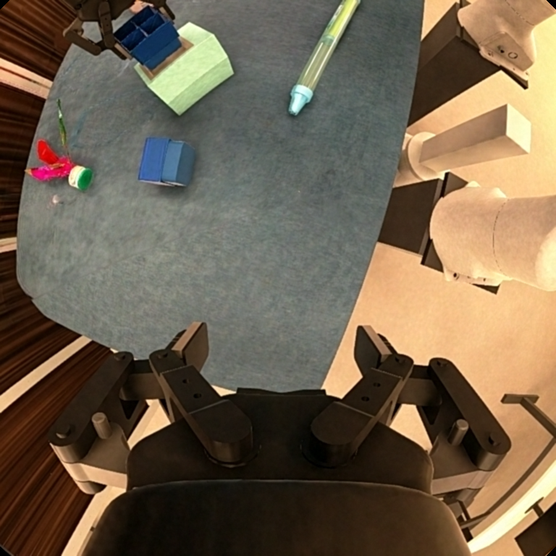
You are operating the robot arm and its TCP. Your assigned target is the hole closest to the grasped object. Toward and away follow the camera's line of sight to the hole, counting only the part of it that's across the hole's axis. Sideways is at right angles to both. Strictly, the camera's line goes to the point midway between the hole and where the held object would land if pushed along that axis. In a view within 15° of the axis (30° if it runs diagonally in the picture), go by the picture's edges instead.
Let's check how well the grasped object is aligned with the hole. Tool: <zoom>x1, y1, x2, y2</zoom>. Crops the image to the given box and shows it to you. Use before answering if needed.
<zoom>90, 10, 190, 110</zoom>
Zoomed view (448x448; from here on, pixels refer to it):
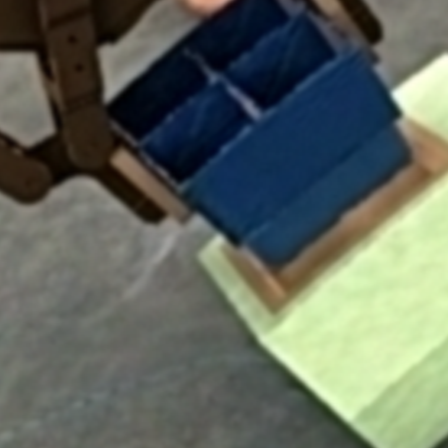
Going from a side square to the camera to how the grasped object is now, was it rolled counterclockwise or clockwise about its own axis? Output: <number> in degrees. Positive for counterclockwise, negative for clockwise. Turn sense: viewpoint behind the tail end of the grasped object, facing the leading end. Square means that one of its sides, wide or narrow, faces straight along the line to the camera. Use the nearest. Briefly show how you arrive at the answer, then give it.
Across its leading end, its midline runs from (232, 234) to (378, 115)
Square to the camera, that would run from (230, 231) to (381, 118)
So it's rolled about 4° counterclockwise
Answer: 4
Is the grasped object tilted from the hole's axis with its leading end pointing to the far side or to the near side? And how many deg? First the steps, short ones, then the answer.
If it were straight, the grasped object would be seen about 67° from end-on
It's seen about 47° from end-on
Its tail end leans 67 - 47 = 20° to the near side, so its leading end points to the far side
Answer: 20° to the far side
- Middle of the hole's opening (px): (333, 201)
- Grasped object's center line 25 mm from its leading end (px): (270, 134)
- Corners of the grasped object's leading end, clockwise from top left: (195, 197), (335, 81), (423, 153), (273, 276)
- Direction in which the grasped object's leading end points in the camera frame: [0.05, -0.20, 0.98]
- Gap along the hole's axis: 14.9 mm
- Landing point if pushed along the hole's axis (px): (329, 200)
